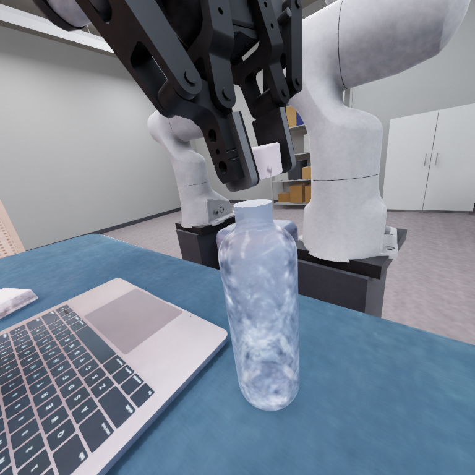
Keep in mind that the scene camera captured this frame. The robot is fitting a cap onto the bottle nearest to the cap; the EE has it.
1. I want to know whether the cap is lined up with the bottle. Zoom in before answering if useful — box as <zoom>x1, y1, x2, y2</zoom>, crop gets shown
<zoom>210, 130, 310, 230</zoom>
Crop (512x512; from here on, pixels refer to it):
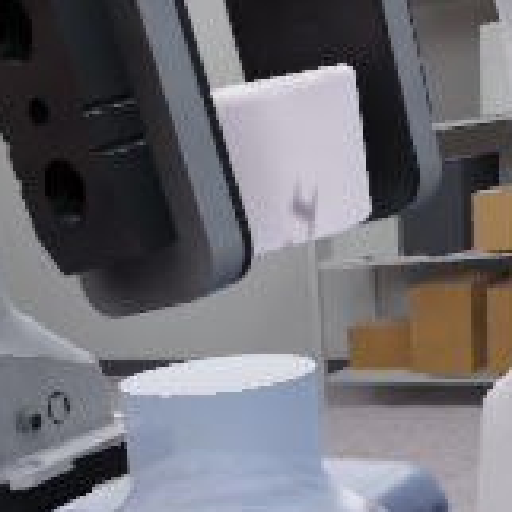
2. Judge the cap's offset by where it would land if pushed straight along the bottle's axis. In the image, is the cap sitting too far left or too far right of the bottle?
Right
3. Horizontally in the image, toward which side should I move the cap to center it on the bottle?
The left.
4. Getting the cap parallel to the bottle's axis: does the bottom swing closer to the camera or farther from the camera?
closer
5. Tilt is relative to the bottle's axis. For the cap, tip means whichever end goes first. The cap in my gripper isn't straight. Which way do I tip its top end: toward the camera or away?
Away from the camera.
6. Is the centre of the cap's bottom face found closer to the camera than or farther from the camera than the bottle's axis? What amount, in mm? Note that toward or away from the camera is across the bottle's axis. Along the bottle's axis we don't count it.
Unclear from this view: probably between 4.0 mm closer and 6.0 mm farther. I'd look again from closer, or from another side.
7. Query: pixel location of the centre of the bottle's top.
(217, 374)
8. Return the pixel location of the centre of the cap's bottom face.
(242, 237)
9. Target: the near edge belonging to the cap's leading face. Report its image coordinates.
(247, 257)
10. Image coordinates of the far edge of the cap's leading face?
(237, 220)
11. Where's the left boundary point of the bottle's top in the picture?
(118, 385)
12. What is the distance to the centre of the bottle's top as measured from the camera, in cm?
14.5 cm
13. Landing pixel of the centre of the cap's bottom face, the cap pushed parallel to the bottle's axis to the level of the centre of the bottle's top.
(254, 370)
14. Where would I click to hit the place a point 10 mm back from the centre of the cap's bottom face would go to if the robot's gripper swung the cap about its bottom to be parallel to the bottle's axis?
(234, 154)
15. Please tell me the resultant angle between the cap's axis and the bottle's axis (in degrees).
6
